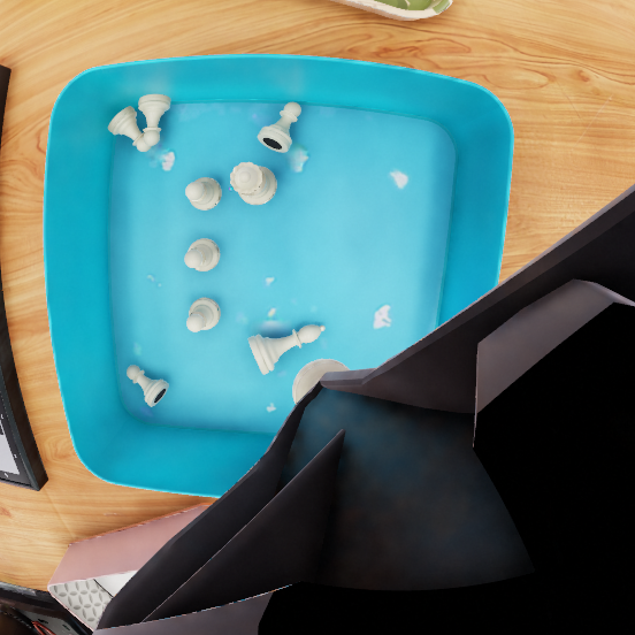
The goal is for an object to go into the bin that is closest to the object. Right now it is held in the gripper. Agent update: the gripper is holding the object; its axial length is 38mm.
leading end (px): (323, 389)
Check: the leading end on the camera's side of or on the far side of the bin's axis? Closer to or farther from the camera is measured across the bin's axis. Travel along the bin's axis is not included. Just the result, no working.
far side
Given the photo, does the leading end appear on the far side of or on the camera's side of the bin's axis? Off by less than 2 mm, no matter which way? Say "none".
far side
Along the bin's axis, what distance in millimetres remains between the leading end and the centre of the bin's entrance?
Unclear when looking along the axis: roughly 13 to 27 mm. A look from the side would settle it.
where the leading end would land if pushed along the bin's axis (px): (320, 361)
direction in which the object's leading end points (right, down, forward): [-0.29, -0.15, 0.95]
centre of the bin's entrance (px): (255, 302)
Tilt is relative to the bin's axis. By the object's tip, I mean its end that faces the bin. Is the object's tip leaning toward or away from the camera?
It's leaning away from the camera.
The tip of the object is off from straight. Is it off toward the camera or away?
away
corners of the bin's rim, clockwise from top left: (59, 77), (513, 96), (448, 497), (83, 477)
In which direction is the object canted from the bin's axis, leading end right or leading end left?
left
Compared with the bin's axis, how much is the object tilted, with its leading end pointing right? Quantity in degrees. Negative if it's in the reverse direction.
-8.5
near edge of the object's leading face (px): (327, 357)
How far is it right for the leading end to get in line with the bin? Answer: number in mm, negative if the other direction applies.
-26.2
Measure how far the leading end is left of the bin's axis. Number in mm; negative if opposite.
-26.2
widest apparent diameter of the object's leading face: 64 px
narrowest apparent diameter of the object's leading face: 59 px
